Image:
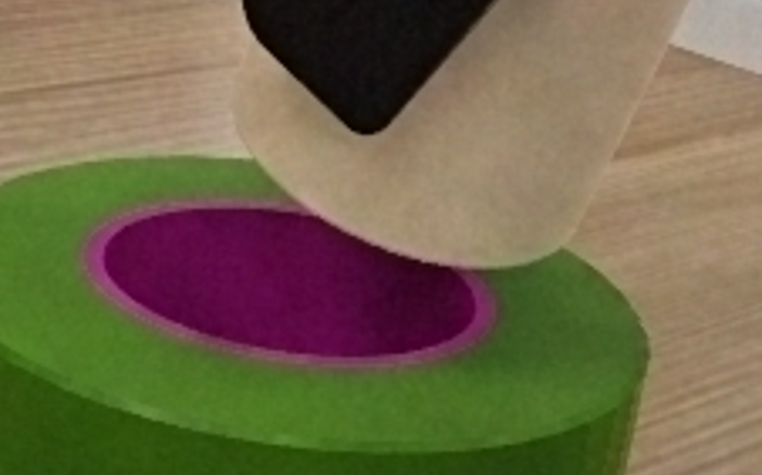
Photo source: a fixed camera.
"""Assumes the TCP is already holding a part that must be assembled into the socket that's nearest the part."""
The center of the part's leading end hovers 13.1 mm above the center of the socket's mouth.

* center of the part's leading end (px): (405, 150)
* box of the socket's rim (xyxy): [103, 207, 476, 356]
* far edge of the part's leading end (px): (424, 60)
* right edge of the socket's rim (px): (477, 305)
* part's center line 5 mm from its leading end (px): (426, 99)
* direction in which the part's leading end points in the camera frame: [-0.28, 0.78, 0.56]
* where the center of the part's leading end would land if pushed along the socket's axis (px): (381, 301)
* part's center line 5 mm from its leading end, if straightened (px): (415, 90)
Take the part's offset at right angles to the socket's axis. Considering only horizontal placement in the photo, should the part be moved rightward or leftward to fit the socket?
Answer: It should be moved leftward.
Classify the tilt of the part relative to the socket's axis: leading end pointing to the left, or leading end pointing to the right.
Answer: left
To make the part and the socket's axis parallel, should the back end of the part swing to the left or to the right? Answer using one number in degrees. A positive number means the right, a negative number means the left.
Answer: -11
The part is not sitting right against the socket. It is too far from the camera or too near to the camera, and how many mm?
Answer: Too near to the camera, by 2 mm.
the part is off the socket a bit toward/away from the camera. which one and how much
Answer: toward, 2 mm
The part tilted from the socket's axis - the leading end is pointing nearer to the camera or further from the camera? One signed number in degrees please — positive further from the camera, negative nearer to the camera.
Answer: 15
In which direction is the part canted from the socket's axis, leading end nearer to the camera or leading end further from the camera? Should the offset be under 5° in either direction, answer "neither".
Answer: further
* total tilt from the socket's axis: 19°
